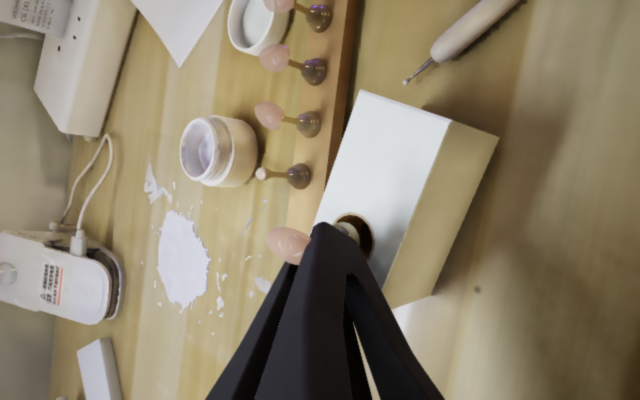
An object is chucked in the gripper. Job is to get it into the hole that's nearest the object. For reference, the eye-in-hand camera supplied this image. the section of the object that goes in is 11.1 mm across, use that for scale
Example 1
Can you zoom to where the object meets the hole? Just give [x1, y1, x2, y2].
[260, 130, 450, 320]
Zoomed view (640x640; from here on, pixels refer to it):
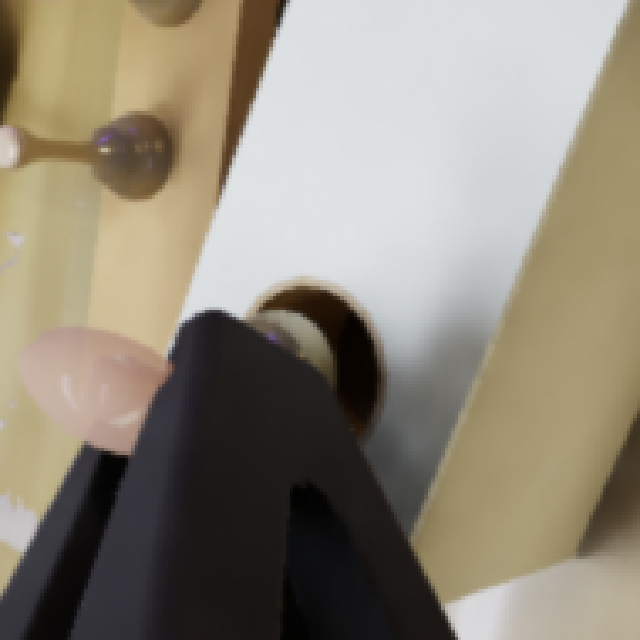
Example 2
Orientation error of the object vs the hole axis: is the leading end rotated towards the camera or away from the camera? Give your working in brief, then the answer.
If it were straight, the object would be seen about 37° from end-on
It's seen about 34° from end-on
Its tail end leans 37 - 34 = 3° towards the camera, so its leading end points away from the camera
Answer: Away
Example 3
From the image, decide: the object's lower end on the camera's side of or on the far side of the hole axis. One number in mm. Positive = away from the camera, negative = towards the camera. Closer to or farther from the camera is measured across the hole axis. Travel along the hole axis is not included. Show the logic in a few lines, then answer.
Leading end at (283, 374), hole at (306, 372)
Gap along the axis ≈ 3.9 mm
Pushed straight in, it lands at (309, 371)
Its miss has a component of 3.4 px towards the camera
Scale that way ≈ 9.01 px/mm
Offset = 3.4 / 9.01 = 0.4 mm
Answer: -0.4
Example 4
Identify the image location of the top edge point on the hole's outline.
(296, 285)
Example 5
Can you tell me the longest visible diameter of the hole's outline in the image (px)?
173 px
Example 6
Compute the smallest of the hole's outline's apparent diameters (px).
139 px
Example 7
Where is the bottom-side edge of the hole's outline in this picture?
(316, 460)
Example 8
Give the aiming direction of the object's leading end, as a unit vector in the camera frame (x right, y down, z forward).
[0.60, 0.02, 0.80]
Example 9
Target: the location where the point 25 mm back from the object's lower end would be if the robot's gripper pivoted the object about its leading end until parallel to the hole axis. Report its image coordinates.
(82, 396)
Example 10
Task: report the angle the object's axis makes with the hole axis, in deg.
4°
